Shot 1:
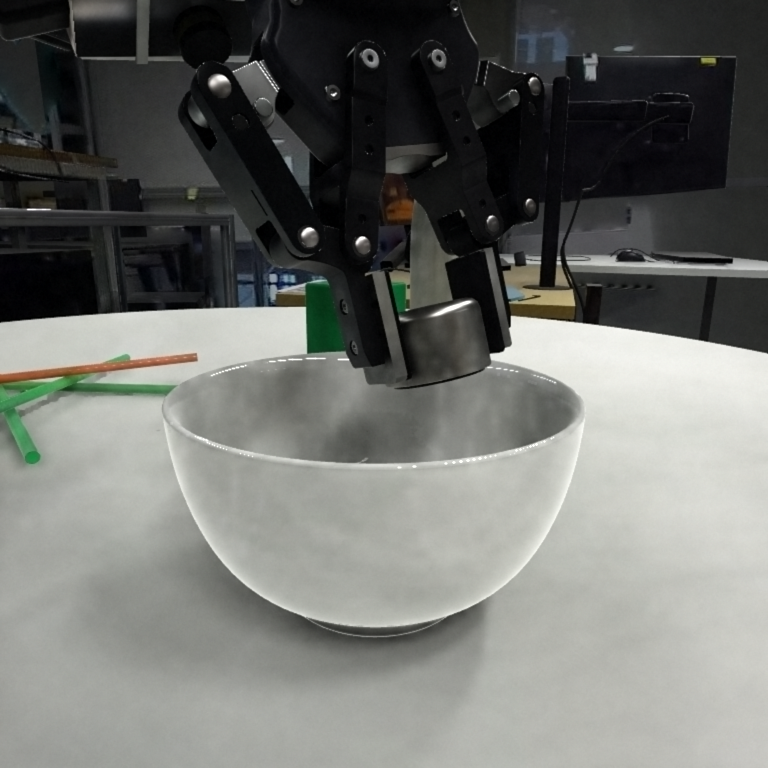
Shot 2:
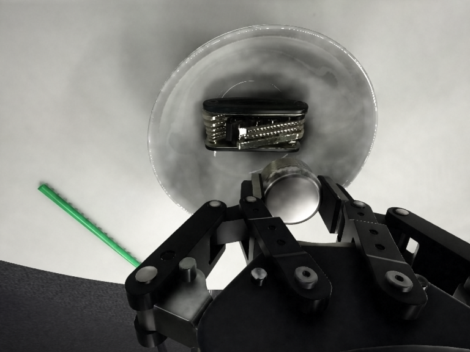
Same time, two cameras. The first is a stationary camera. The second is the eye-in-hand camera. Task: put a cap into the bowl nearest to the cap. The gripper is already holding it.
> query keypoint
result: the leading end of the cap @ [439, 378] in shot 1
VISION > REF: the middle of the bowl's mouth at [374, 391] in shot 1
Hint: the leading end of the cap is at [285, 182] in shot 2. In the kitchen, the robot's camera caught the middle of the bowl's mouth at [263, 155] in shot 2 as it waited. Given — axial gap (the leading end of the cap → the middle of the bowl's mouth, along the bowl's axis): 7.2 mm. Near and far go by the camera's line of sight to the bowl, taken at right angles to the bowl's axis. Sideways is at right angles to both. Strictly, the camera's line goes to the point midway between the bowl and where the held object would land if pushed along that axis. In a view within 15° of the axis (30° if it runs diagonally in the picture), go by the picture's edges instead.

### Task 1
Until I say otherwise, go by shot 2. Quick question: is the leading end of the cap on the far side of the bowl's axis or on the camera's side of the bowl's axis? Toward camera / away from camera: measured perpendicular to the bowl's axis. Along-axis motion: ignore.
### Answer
far side

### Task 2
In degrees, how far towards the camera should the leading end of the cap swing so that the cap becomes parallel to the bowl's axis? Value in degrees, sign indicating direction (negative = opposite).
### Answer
16

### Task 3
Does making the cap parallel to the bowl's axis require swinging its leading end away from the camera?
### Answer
no
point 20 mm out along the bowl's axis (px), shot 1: [374, 339]
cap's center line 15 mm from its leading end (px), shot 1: [430, 337]
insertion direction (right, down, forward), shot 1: [-0.01, 0.97, 0.26]
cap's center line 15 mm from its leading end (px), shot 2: [289, 192]
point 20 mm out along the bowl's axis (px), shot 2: [269, 172]
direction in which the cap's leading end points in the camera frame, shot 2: [0.03, -0.39, 0.92]
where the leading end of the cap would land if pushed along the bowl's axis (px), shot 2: [283, 176]
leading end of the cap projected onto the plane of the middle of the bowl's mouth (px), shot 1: [438, 397]
